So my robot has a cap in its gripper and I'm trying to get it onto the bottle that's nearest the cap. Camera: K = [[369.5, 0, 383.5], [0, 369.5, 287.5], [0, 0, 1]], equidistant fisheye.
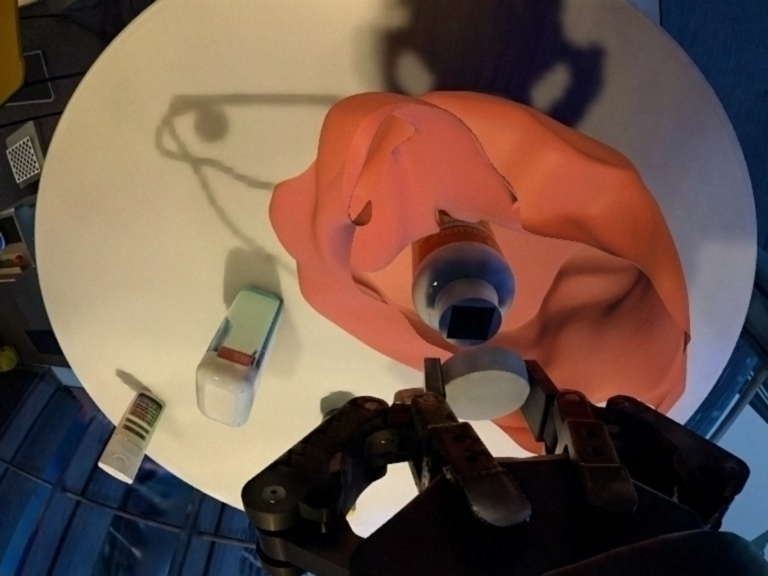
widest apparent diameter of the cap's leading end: 89 px
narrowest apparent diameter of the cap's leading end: 52 px
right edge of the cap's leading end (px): (525, 367)
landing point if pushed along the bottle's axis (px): (473, 333)
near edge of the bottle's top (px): (465, 298)

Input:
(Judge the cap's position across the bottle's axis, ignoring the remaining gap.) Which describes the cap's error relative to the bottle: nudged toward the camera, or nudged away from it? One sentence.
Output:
It's nudged away from the camera.

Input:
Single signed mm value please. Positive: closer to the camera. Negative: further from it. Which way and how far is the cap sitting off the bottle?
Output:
-6.5
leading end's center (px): (481, 375)
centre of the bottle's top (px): (470, 323)
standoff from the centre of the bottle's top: 27.7 mm
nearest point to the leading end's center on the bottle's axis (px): (479, 365)
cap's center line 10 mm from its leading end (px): (483, 394)

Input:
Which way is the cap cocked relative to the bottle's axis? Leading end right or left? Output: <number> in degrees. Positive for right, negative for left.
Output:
4

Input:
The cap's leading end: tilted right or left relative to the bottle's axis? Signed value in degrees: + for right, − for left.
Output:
4

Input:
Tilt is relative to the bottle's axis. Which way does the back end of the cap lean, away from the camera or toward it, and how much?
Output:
Away from the camera, 5 degrees.
